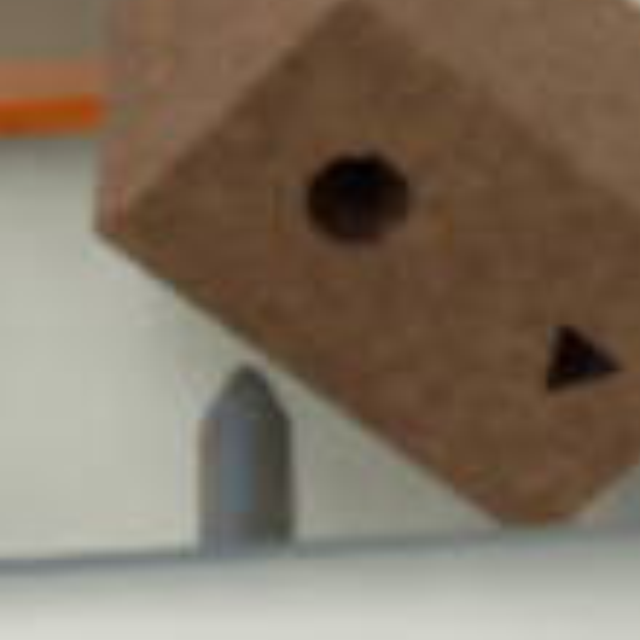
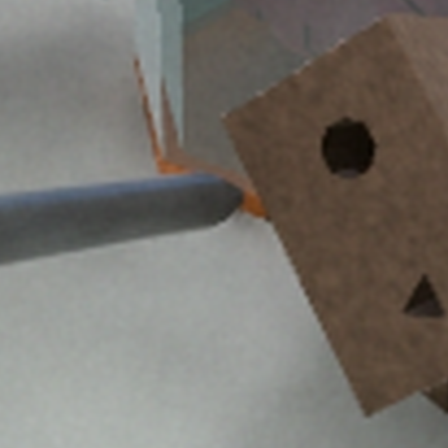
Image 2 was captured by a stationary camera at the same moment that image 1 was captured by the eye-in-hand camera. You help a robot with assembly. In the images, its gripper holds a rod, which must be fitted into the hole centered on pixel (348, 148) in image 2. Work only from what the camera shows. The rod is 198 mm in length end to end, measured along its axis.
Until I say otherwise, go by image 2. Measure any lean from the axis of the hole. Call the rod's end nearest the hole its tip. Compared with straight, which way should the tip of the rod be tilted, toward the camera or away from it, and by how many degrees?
Toward the camera, 1.8°
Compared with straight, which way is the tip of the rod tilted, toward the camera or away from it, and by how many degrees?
Away from the camera, 1.8°
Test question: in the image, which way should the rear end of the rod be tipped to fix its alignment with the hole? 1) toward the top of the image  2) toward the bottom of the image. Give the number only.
2
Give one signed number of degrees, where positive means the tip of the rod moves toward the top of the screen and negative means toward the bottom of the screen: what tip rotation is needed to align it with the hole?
1.8
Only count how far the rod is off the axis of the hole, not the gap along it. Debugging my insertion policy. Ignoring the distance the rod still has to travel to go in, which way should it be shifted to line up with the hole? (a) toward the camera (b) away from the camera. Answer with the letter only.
a
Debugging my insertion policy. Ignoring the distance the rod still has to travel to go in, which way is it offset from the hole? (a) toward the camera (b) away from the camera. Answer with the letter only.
b
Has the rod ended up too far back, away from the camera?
Yes
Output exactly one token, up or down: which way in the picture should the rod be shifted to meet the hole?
up
